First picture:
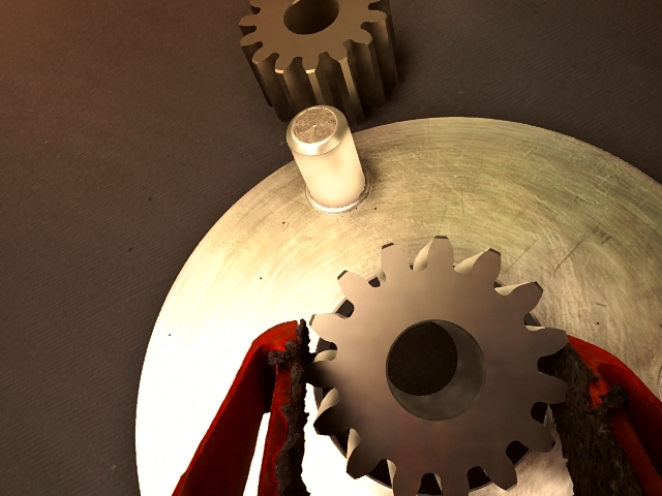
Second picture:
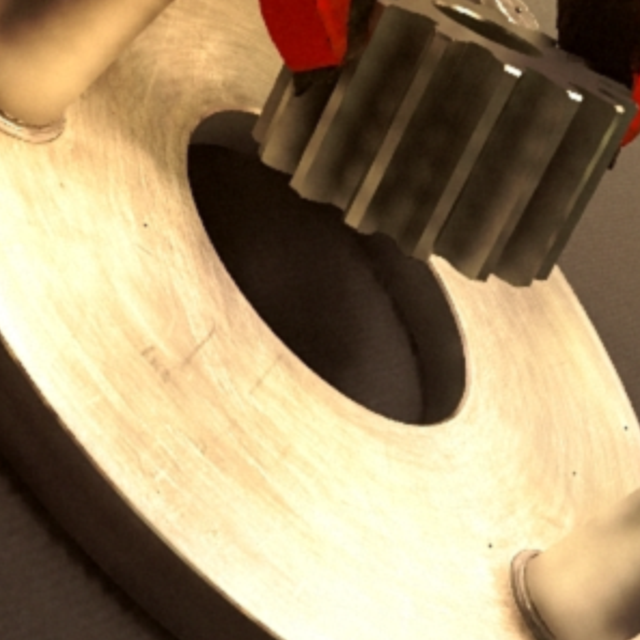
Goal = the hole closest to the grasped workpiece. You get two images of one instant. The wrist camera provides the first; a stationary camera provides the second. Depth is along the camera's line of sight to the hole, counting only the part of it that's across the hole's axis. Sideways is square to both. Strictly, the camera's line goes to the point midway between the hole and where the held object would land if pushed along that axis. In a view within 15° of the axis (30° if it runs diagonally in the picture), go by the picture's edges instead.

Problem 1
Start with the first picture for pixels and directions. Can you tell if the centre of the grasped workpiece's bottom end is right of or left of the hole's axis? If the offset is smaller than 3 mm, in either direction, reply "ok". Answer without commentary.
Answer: ok
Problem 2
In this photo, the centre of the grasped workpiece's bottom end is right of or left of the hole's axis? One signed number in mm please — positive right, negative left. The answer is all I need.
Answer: -1
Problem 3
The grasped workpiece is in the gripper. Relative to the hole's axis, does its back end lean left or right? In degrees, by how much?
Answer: 5 degrees right
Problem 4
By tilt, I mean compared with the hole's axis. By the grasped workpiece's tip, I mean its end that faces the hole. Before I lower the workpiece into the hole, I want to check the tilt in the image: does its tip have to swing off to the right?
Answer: Yes
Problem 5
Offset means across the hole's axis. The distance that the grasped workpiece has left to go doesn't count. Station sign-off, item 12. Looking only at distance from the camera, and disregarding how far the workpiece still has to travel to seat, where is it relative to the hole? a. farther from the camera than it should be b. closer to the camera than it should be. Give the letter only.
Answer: b
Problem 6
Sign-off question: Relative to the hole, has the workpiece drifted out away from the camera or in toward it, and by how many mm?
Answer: In toward the camera, 1 mm
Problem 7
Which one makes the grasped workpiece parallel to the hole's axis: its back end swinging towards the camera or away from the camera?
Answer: Away
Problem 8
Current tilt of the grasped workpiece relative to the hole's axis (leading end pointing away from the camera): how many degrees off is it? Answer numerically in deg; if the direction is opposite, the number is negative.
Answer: 23
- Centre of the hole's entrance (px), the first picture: (428, 368)
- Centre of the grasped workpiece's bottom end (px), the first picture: (419, 357)
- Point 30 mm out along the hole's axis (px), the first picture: (414, 319)
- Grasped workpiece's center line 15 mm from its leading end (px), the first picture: (428, 363)
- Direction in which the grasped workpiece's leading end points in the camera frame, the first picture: [0.05, 0.11, 0.99]
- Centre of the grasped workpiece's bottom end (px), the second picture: (400, 204)
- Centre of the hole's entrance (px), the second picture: (336, 260)
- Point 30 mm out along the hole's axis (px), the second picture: (503, 119)
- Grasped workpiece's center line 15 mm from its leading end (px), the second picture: (451, 101)
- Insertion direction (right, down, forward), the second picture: [-0.69, 0.57, 0.45]
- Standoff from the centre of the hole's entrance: 12 mm
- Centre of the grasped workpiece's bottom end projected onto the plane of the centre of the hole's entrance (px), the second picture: (338, 256)
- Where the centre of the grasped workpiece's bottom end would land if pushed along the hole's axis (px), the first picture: (424, 372)
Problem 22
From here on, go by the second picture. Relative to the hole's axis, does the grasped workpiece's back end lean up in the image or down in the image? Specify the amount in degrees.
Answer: 23 degrees up
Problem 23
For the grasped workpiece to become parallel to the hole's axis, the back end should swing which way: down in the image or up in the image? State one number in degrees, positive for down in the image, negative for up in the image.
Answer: 23
